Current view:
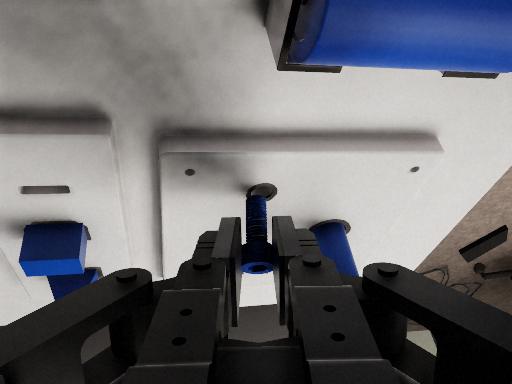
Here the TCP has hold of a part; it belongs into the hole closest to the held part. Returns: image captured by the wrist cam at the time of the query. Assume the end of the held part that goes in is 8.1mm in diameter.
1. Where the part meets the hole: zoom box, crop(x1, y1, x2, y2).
crop(210, 180, 320, 290)
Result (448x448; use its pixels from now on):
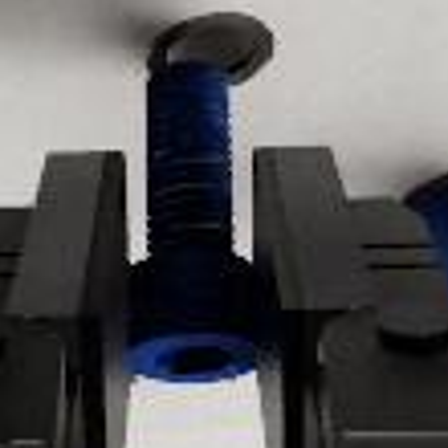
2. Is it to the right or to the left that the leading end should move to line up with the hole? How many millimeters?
2.8 mm right
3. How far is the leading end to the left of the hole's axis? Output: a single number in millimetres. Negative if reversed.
2.8
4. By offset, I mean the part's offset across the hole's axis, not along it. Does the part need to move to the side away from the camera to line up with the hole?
Yes
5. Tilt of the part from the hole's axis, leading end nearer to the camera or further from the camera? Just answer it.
nearer
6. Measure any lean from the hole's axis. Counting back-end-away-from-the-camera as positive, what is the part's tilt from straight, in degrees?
5 degrees
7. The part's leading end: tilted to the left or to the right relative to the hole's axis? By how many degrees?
8° right
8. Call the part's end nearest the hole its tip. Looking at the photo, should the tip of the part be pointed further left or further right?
It should be pointed further left.
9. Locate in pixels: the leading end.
(186, 79)
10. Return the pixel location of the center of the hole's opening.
(211, 54)
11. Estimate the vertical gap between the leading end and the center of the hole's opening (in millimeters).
3.8
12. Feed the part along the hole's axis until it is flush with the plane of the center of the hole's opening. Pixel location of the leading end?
(181, 48)
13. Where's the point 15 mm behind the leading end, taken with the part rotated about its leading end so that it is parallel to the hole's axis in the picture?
(210, 211)
